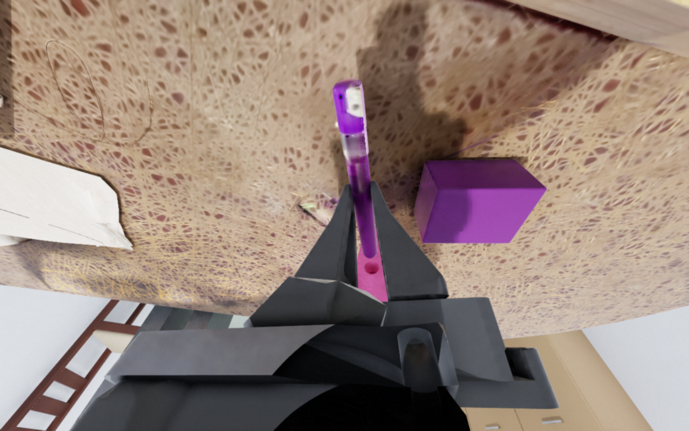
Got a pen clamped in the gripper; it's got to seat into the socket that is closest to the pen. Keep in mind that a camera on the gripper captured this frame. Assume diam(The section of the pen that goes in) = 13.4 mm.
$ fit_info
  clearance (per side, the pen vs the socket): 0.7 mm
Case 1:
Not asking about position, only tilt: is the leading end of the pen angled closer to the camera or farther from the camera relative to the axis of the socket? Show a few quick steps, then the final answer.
If it were straight, the pen would be seen about 38° from end-on
It's seen about 35° from end-on
Its rear end leans 38 - 35 = 3° closer to the camera, so its leading end points farther from the camera
Answer: Farther
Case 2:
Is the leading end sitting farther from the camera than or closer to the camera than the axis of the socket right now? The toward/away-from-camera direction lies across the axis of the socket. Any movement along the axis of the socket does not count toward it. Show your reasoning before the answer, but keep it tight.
Leading end at [370, 253], socket at [371, 267]
Gap along the axis ≈ 31.0 mm
Pushed straight in, it lands at [372, 273]
Its miss has a component of 5.8 px closer to the camera
Scale that way ≈ 0.88 px/mm
Offset = 5.8 / 0.88 = 6.6 mm
Answer: Closer
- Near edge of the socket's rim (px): [372, 273]
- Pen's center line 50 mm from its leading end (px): [364, 212]
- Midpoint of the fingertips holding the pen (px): [361, 188]
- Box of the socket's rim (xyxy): [364, 261, 379, 273]
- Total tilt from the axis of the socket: 3°
